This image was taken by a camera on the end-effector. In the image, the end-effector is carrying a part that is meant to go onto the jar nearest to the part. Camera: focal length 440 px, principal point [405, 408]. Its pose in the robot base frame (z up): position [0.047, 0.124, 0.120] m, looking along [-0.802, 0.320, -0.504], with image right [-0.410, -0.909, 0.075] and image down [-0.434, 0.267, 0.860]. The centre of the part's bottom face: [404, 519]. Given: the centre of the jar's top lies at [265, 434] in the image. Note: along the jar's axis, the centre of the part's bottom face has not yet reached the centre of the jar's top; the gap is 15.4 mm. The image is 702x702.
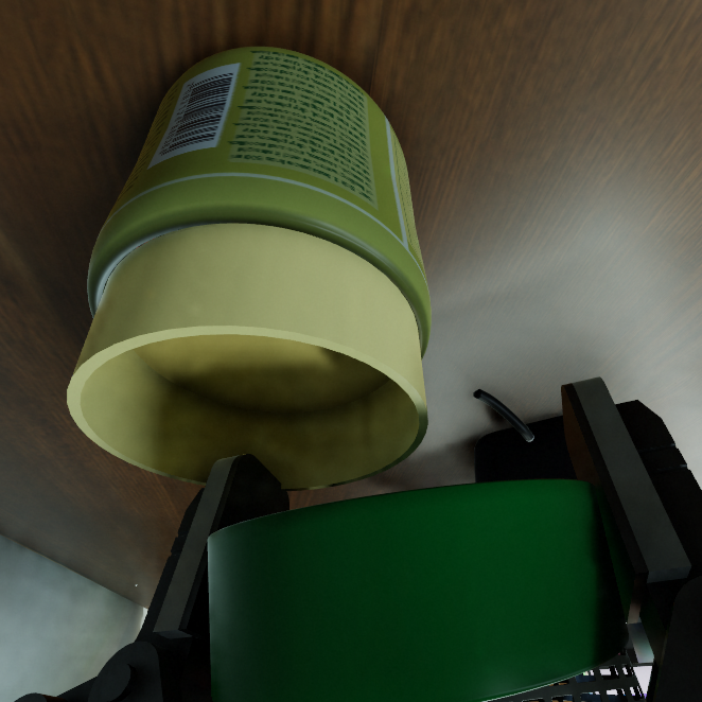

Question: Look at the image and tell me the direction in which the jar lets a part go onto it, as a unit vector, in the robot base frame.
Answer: [0.00, 0.00, -1.00]
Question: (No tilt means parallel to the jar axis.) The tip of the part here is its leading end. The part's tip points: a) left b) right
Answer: a
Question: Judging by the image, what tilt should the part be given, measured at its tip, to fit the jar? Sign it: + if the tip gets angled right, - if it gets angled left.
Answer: 5°
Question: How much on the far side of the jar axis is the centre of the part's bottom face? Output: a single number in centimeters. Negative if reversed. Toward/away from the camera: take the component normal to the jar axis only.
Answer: 0.54
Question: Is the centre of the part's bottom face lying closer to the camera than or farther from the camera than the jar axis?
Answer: farther
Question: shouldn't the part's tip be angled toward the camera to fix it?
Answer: no
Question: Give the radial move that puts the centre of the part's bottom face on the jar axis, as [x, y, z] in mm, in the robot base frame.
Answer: [18.4, 19.2, 0.0]
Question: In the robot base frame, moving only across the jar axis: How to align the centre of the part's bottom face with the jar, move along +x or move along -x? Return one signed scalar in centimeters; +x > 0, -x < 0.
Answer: 1.84
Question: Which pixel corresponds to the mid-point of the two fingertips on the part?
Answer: [405, 444]
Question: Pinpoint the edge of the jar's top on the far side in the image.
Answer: [282, 492]
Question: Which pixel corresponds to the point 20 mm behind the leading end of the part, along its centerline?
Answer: [419, 635]
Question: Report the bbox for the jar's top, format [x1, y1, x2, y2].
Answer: [66, 324, 428, 491]
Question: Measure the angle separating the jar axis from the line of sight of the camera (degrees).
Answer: 63°
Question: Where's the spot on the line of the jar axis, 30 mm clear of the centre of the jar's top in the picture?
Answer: [249, 608]
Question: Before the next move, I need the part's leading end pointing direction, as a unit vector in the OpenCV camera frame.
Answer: [-0.13, -0.93, 0.33]
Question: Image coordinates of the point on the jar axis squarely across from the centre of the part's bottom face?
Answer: [257, 515]
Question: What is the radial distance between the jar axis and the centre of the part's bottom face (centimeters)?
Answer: 2.66 cm
